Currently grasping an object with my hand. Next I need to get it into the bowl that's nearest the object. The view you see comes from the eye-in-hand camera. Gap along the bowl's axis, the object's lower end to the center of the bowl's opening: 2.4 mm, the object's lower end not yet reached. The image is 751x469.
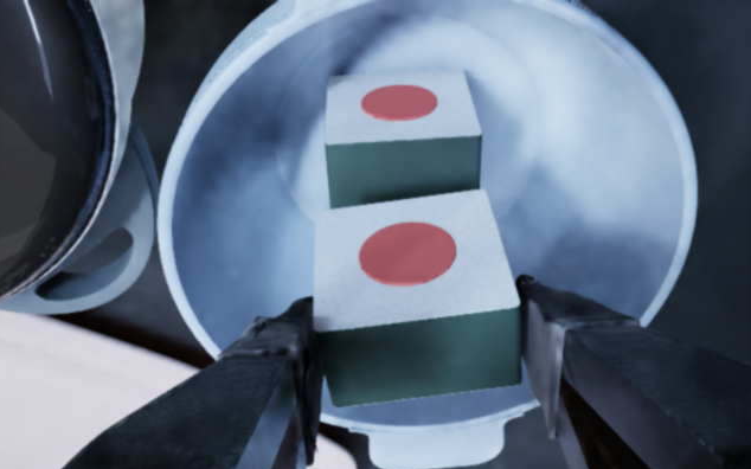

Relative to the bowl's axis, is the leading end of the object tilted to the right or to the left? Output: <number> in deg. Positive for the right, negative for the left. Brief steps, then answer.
Leading end at (405, 237)
30 mm back along its center line: (417, 337)
If it were straight, that would be at (420, 331)
The difference has a component of 3.5 px to the left
At about 5.47 px/mm, that's 3.5 / 5.47 = 0.6 mm
Its tail end leans asin(0.6 / 30) = 1° that way, so its leading end points to the right
=> 1
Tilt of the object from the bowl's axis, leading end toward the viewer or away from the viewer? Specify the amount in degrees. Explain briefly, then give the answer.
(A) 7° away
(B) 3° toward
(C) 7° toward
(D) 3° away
If it were straight, the object would be seen about 35° from end-on
It's seen about 38° from end-on
Its tail end leans 38 - 35 = 3° away from the viewer, so its leading end points toward the viewer
=> B
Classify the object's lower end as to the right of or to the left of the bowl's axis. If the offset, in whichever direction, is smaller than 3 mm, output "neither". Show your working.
Leading end at (405, 237), bowl at (431, 252)
Gap along the axis ≈ 2.4 mm
Pushed straight in, it lands at (404, 231)
Its miss has a component of 23.2 px to the left
Scale that way ≈ 4.56 px/mm
Offset = 23.2 / 4.56 = 5.1 mm
=> Left
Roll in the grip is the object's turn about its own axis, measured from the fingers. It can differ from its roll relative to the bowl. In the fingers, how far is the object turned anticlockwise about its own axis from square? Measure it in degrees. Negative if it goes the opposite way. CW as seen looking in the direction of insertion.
5
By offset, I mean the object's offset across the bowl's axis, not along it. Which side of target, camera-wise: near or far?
Near.
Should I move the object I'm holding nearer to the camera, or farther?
I should move it farther.
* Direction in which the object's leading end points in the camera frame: [-0.05, -0.61, 0.79]
